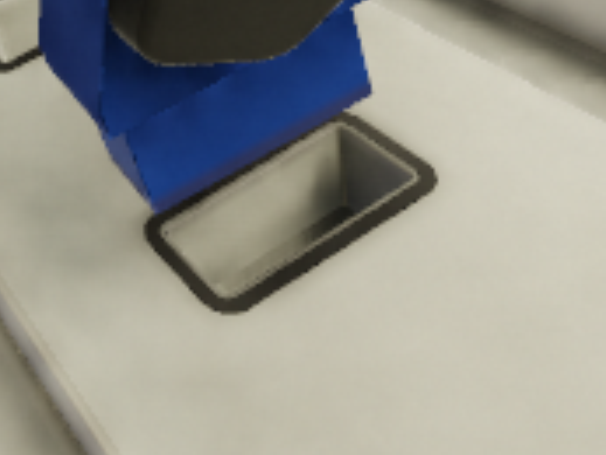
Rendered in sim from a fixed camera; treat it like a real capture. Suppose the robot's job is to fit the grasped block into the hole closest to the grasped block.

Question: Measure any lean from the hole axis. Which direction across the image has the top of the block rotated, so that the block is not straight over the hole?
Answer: Left
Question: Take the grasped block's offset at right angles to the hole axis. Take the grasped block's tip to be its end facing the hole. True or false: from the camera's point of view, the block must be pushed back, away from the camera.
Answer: True
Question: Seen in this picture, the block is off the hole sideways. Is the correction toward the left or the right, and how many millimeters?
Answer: Toward the right, 2.9 mm
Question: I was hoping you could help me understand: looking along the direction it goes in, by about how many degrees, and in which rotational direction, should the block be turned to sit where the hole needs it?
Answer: 6° counterclockwise
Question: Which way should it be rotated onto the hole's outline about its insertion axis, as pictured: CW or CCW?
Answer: CCW
